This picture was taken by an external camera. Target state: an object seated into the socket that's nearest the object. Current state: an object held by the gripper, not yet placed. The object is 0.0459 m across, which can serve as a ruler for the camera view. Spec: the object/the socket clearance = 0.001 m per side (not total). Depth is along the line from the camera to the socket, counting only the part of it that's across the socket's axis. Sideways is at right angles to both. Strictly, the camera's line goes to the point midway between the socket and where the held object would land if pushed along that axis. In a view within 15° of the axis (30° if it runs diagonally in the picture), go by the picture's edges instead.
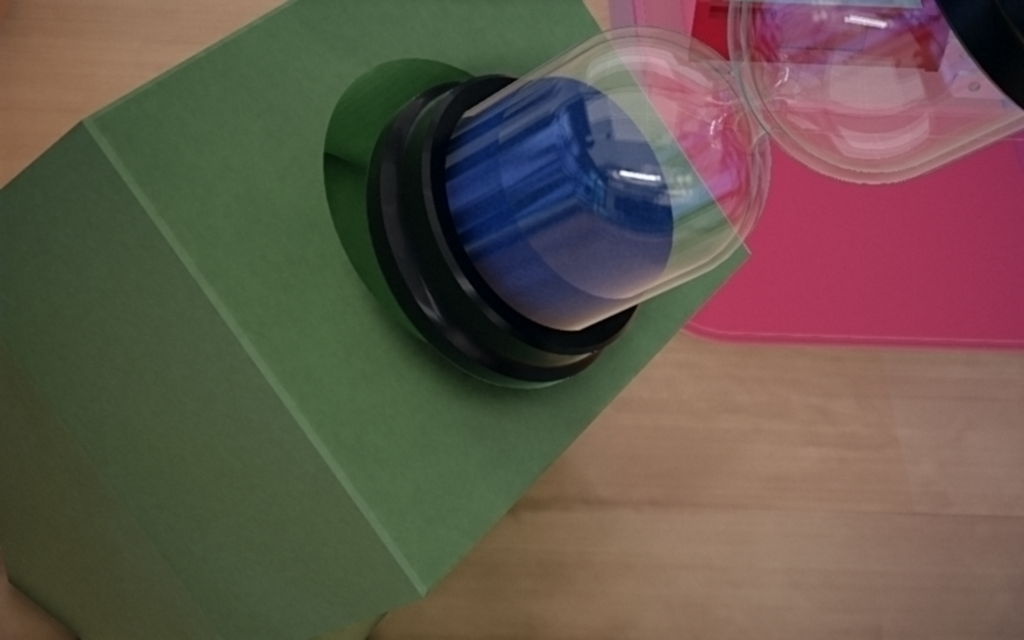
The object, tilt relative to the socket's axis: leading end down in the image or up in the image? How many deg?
Up, 1 degree
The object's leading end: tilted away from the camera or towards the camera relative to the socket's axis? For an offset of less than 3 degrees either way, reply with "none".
none
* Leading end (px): [490, 238]
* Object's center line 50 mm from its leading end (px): [745, 103]
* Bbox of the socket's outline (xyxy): [323, 59, 580, 361]
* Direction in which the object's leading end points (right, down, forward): [-0.65, 0.31, 0.69]
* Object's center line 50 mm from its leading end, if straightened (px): [740, 98]
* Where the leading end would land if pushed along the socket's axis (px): [468, 251]
